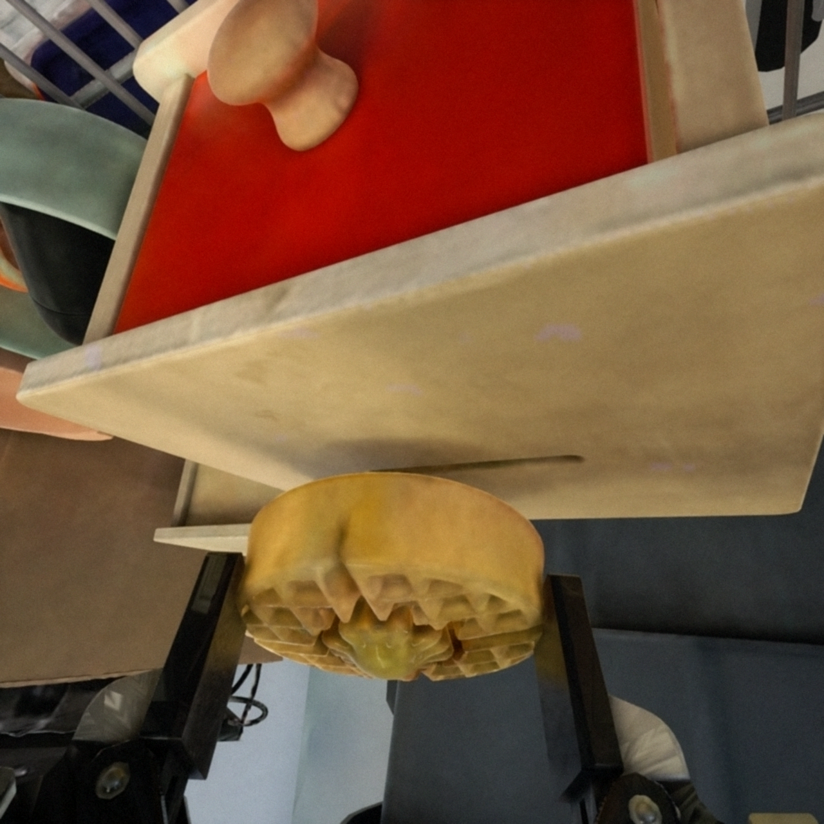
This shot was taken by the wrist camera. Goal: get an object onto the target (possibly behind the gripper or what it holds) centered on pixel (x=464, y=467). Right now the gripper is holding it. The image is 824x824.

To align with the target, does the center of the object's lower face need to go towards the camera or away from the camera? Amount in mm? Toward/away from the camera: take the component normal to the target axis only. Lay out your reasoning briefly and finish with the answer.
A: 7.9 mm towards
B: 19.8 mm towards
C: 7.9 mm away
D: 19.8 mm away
Leading end at (396, 548), target at (464, 467)
Gap along the axis ≈ 20.5 mm
Pushed straight on, it lands at (402, 471)
Its miss has a component of 7.7 px away from the camera
Scale that way ≈ 0.98 px/mm
Offset = 7.7 / 0.98 = 7.9 mm
=> A

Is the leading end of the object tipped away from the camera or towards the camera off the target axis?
away

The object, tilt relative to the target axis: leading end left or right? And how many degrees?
1 degree left
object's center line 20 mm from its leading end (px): (390, 627)
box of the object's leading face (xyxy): [254, 466, 540, 604]
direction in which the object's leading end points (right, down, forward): [0.05, -0.74, 0.66]
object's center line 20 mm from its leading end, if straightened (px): (389, 632)
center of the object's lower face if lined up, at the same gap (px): (461, 549)
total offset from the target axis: 18.1 mm
